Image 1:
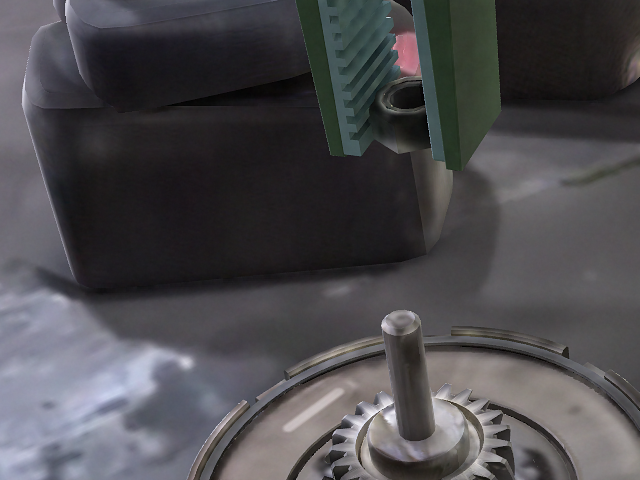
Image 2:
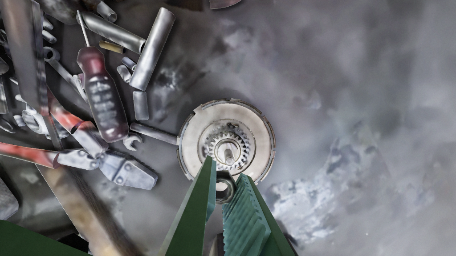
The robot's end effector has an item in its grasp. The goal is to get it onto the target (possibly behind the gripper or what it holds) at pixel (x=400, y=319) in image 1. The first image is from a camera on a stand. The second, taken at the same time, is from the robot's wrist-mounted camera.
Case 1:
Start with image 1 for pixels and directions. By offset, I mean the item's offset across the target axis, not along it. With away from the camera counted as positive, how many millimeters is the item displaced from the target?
-2.4 mm
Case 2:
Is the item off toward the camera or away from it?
toward
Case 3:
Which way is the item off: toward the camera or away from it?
Toward the camera, 2.4 mm.
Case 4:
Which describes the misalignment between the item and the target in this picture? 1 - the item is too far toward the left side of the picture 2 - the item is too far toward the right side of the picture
2
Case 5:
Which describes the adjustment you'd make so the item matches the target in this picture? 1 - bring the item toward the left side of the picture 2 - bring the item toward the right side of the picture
1
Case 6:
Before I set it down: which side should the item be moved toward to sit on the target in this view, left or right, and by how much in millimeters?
Left, 9.4 millimeters
